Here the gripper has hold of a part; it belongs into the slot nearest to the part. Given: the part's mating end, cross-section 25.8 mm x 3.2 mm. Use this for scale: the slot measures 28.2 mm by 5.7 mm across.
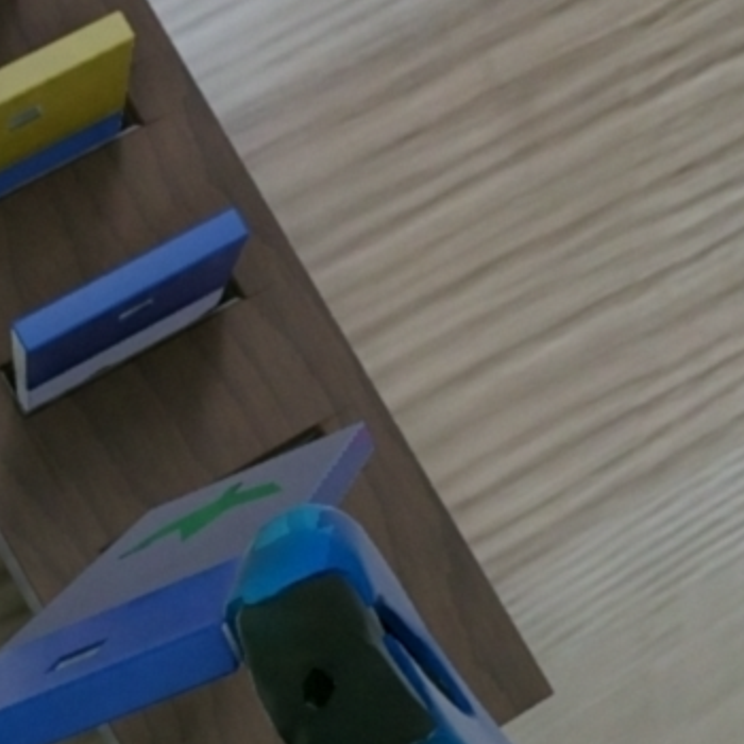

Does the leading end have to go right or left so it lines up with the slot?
Left
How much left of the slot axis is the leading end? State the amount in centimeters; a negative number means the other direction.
-0.26
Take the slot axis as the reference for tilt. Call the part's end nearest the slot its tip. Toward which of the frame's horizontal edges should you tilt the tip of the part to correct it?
Toward the bottom edge
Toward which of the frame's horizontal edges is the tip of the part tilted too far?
Toward the top edge
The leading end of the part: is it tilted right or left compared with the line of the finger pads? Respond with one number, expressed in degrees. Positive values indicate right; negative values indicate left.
-1
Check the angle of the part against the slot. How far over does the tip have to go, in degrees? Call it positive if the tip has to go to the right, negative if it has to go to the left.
-17°
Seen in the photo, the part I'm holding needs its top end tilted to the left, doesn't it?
No
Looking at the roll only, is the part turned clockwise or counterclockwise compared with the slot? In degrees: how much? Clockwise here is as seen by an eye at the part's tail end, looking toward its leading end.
Clockwise, 6°
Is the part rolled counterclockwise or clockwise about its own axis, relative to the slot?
Clockwise
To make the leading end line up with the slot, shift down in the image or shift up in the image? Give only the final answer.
Down
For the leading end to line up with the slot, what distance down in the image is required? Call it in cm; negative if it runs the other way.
0.22
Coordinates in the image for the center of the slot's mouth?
[224, 512]
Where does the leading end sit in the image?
[261, 478]
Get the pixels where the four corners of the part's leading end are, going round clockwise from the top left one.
[149, 510], [364, 419], [376, 447], [161, 536]
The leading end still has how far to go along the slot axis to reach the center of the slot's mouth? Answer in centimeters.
Hard to tell from nearly end-on: roughly 0.60 to 2.70 cm. A side view would help.
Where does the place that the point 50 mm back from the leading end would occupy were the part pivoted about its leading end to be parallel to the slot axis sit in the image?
[339, 397]
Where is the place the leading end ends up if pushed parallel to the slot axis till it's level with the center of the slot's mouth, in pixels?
[246, 494]
